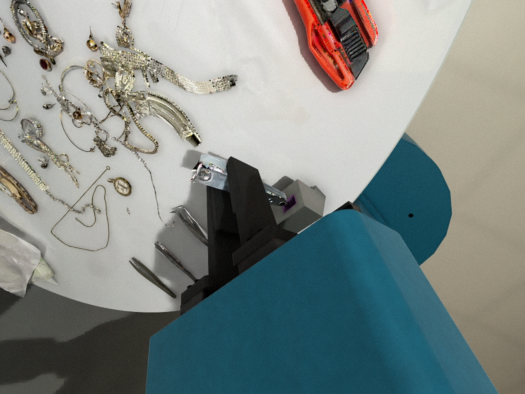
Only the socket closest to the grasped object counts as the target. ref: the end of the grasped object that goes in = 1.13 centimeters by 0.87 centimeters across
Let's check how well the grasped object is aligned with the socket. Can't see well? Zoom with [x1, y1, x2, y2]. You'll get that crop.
[230, 160, 330, 260]
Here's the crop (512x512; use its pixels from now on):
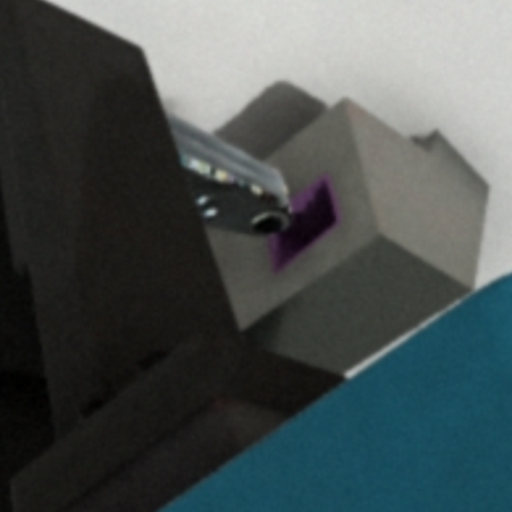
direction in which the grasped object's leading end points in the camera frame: [0.78, 0.32, 0.54]
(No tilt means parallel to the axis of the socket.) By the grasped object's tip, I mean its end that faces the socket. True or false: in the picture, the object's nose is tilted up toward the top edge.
True
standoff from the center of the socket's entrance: 0.0077 m
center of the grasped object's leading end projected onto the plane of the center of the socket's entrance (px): (315, 233)
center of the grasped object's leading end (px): (282, 213)
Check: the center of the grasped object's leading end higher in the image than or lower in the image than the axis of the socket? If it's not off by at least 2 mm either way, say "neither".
neither
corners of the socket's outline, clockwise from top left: (268, 220), (326, 176), (337, 225), (277, 269)
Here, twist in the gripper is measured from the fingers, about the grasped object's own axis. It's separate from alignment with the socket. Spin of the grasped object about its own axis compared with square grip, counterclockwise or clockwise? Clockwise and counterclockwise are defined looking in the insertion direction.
clockwise
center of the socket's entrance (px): (302, 223)
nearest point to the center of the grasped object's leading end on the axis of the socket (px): (268, 203)
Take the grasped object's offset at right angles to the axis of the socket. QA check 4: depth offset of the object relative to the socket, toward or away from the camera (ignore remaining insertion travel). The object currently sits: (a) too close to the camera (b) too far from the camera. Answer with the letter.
a
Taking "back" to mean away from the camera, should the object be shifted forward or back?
back
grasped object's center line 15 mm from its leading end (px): (209, 182)
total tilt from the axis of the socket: 6°
